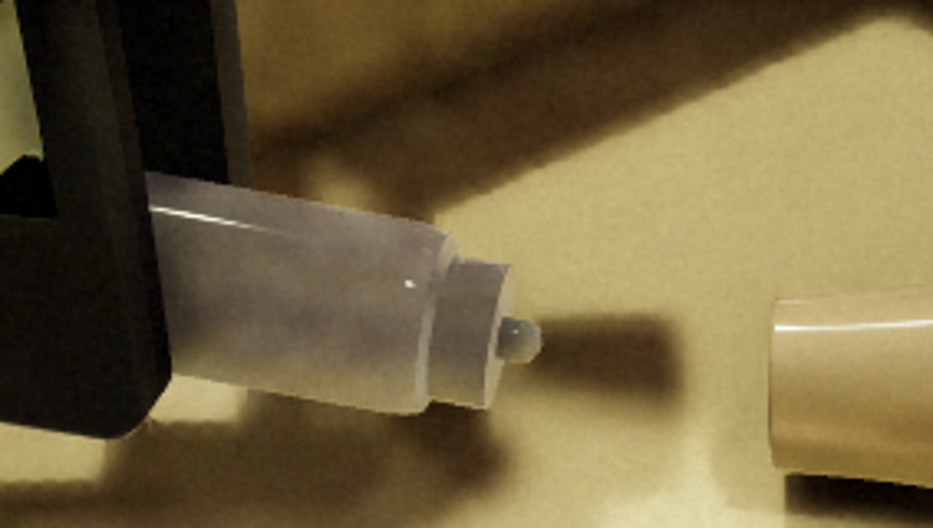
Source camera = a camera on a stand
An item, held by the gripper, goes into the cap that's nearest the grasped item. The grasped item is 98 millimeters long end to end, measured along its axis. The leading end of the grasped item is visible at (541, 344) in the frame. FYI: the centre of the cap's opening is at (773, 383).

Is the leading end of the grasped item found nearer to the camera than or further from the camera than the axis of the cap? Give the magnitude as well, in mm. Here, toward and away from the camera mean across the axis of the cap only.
Hard to tell from this view: somewhere between 21.0 mm nearer and 0.0 mm. I'd look again from closer, or from another side.

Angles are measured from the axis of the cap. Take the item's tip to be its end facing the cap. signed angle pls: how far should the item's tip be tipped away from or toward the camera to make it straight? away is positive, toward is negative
-7.9°

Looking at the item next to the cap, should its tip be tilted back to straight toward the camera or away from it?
Its tip should be tilted back toward the camera.

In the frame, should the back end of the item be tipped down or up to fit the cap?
down

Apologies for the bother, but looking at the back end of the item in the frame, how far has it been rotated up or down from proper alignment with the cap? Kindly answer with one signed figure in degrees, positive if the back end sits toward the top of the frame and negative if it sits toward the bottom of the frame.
+10.2°

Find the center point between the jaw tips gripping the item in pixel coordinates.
(91, 309)

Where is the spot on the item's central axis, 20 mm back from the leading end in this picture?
(310, 301)

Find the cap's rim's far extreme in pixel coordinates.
(777, 382)

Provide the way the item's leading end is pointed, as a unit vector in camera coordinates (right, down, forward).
[0.98, 0.18, -0.10]

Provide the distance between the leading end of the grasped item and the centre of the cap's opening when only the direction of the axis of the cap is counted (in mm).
18.8

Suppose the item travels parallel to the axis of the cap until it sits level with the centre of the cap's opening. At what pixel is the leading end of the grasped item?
(771, 344)
